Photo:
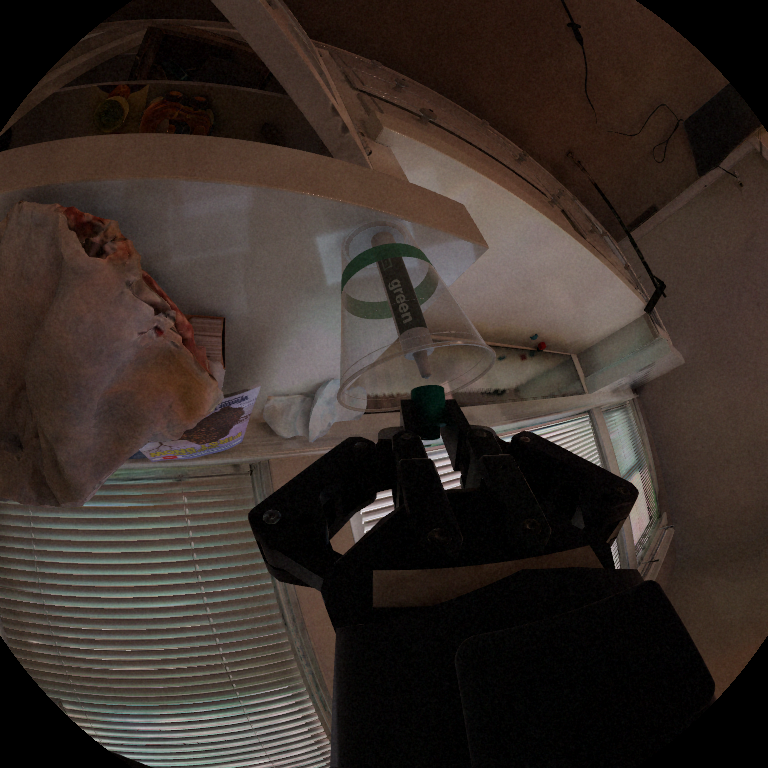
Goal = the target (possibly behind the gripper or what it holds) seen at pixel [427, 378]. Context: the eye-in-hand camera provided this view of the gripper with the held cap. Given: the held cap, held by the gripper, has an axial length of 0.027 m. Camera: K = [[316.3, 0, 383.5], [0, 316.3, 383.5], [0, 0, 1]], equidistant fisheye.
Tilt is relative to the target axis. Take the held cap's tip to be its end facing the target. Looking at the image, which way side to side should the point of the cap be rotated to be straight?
Left
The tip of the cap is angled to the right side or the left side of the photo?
It is angled to the right side.
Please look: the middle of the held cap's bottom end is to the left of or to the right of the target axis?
left
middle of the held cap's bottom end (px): (427, 389)
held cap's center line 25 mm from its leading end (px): (429, 435)
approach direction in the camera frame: [-0.23, -0.91, 0.34]
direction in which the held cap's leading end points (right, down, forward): [-0.02, -0.95, 0.31]
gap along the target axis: 6 mm
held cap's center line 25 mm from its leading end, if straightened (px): (439, 433)
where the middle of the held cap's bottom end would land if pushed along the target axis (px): (424, 378)
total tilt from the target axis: 12°
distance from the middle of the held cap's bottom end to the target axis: 2 mm
